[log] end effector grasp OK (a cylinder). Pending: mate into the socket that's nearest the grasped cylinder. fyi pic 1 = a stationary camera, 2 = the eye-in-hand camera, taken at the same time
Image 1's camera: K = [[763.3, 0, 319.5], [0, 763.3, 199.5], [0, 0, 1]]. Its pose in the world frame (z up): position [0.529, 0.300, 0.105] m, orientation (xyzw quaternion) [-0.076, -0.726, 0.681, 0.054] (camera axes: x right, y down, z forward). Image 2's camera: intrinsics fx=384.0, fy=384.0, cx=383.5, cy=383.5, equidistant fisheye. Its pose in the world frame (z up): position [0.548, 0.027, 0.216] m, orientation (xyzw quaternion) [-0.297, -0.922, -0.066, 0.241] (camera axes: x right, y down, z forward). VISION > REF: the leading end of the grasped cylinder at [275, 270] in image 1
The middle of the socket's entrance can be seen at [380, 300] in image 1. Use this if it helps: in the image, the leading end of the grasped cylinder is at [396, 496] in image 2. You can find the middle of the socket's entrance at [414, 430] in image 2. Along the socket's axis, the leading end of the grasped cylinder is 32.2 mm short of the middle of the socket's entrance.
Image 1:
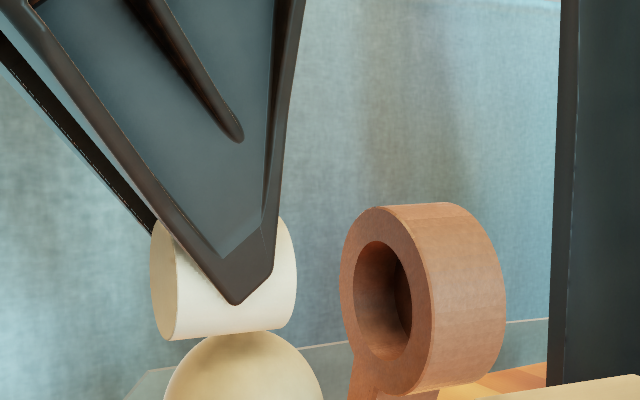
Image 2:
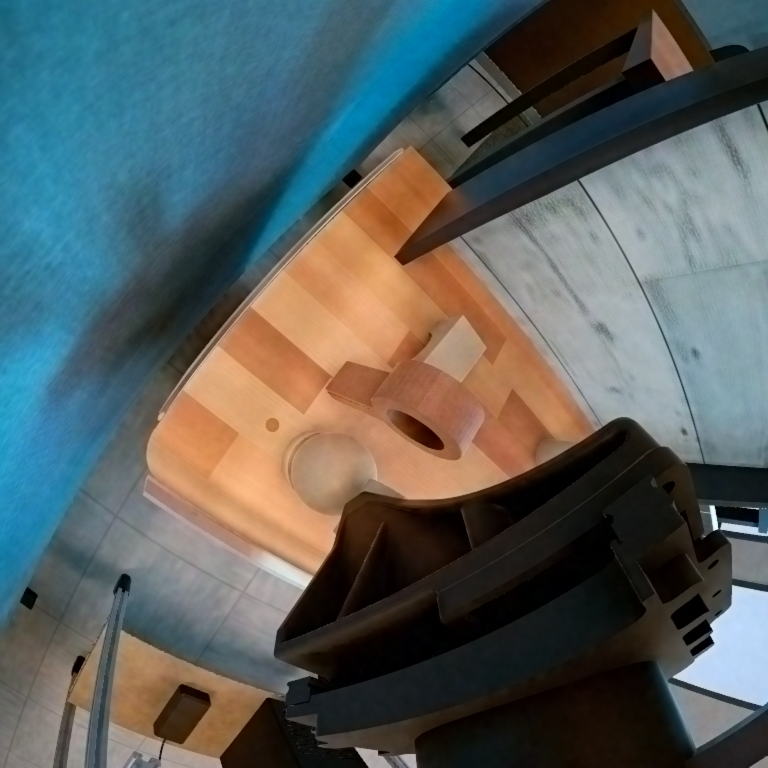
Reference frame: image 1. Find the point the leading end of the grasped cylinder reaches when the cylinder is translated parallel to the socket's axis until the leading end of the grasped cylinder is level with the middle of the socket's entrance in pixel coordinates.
[387, 259]
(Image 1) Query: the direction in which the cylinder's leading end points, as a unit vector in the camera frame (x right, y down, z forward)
[0.91, -0.03, 0.41]
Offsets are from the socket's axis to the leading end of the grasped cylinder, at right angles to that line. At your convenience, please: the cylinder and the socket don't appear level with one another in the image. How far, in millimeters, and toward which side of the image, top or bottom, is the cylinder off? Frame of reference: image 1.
Toward the top, 11 mm
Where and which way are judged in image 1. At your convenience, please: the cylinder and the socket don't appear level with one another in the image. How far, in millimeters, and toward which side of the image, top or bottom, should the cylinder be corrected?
Toward the bottom, 11 mm
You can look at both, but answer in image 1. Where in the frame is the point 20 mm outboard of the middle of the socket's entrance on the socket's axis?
[313, 308]
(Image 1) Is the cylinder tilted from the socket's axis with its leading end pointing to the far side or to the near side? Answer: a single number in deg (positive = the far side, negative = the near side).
0
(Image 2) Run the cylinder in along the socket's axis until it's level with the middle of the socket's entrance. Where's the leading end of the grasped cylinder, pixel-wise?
[435, 438]
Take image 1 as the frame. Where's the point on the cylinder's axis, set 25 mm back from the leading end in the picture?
[175, 277]
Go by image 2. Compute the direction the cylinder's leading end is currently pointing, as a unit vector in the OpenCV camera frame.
[0.55, -0.76, 0.35]
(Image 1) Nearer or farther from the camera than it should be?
nearer
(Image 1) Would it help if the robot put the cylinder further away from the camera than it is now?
Yes
